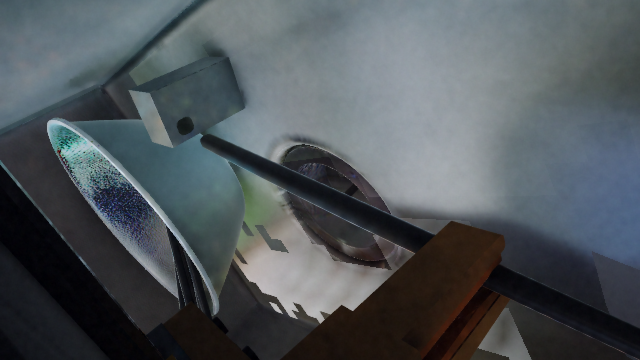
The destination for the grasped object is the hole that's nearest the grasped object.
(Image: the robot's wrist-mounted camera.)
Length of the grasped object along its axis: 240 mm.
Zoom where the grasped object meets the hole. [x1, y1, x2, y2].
[130, 70, 240, 180]
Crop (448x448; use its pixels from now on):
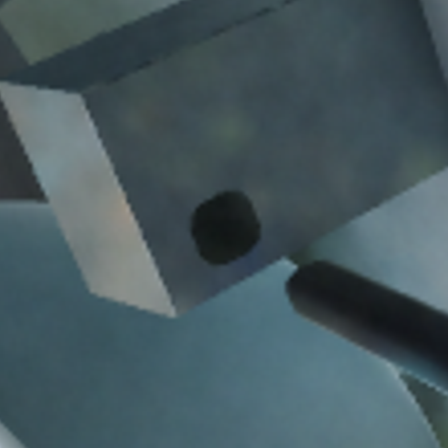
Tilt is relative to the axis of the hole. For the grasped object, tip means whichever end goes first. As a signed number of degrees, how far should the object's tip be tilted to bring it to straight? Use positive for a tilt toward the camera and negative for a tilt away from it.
+12°
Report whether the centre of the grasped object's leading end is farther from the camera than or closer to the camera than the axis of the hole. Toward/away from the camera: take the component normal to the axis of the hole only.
Closer
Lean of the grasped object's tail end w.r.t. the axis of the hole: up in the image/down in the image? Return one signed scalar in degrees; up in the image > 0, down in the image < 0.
-4
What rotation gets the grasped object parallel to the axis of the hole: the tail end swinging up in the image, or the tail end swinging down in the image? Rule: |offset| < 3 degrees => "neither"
Up
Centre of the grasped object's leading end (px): (312, 287)
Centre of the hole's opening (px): (225, 227)
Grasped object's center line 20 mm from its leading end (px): (366, 312)
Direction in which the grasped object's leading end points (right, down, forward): [-0.56, -0.24, 0.79]
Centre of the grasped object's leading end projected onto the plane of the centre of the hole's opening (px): (209, 261)
